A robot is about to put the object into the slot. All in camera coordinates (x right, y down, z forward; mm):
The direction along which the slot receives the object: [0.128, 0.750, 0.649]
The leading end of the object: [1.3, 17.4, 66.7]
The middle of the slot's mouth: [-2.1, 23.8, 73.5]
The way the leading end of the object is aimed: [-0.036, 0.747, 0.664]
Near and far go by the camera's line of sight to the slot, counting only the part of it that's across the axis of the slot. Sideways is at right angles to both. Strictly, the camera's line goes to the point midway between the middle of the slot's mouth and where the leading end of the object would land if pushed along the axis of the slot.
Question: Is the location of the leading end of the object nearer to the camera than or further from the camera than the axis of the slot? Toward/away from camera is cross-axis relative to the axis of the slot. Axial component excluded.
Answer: Nearer
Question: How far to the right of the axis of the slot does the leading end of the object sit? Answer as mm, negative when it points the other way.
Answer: 4.3
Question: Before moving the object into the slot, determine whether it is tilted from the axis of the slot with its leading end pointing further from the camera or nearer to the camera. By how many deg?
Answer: 2.7° further
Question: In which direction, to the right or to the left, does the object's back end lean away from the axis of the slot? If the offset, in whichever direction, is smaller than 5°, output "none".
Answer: Right
